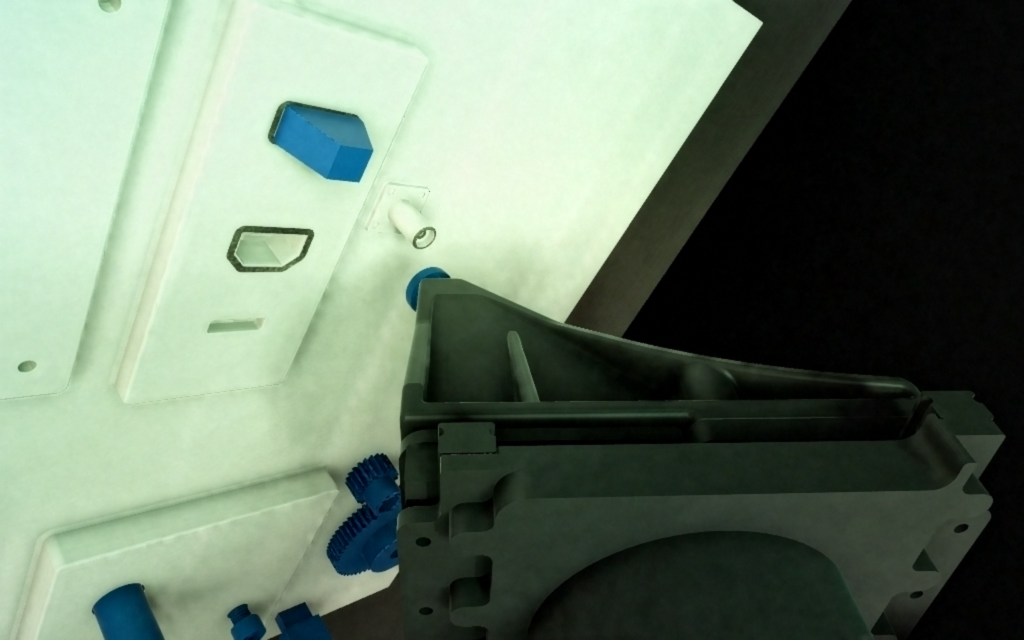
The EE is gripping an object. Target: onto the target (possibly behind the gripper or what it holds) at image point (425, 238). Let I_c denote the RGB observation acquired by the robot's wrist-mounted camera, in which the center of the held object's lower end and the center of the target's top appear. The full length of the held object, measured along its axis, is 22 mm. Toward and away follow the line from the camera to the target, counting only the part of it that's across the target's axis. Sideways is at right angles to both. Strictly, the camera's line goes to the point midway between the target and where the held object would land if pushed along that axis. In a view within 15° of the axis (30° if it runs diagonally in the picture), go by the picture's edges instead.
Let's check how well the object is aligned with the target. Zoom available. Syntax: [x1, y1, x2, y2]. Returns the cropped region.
[340, 190, 460, 310]
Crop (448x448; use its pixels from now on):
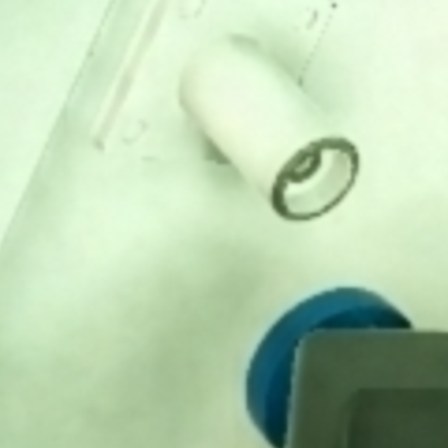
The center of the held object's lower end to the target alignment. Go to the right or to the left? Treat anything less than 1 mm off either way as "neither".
right
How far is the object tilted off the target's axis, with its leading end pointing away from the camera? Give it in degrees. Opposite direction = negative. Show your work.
Leading end at (323, 365)
10 mm back along its center line: (385, 428)
If it were straight, that would be at (393, 446)
The difference has a component of 16.0 px nearer to the camera
At about 6.93 px/mm, that's 16.0 / 6.93 = 2.3 mm
Its tail end leans asin(2.3 / 10) = 13° that way, so its leading end points further from the camera
So: 13
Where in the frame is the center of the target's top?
(318, 182)
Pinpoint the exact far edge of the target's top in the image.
(338, 206)
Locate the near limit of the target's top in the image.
(297, 157)
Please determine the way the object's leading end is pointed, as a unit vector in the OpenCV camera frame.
[-0.56, -0.51, 0.65]
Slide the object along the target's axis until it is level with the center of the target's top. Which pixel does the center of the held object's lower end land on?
(228, 257)
